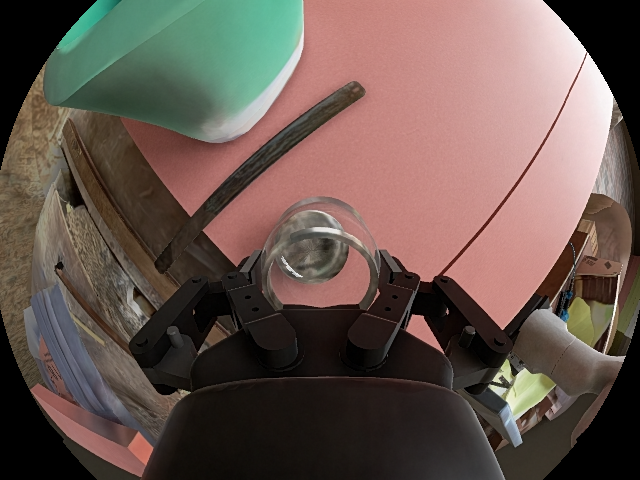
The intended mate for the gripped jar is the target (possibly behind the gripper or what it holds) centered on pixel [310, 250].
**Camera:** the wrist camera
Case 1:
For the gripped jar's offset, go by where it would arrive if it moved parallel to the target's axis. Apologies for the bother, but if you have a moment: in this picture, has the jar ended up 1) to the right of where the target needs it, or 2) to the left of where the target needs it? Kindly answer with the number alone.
1

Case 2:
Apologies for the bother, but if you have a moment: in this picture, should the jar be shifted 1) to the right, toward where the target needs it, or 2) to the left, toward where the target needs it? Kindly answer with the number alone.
2

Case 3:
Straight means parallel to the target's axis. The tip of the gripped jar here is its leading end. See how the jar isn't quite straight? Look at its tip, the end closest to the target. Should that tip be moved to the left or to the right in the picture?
Left

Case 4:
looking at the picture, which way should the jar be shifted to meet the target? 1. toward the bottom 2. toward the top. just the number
1

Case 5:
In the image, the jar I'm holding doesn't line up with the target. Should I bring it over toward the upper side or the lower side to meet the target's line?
lower

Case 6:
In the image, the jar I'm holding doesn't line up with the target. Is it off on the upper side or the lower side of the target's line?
upper

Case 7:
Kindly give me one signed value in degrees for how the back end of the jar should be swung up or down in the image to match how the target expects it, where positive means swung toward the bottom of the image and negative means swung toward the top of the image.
-11°

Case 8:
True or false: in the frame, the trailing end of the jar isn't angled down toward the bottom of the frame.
False
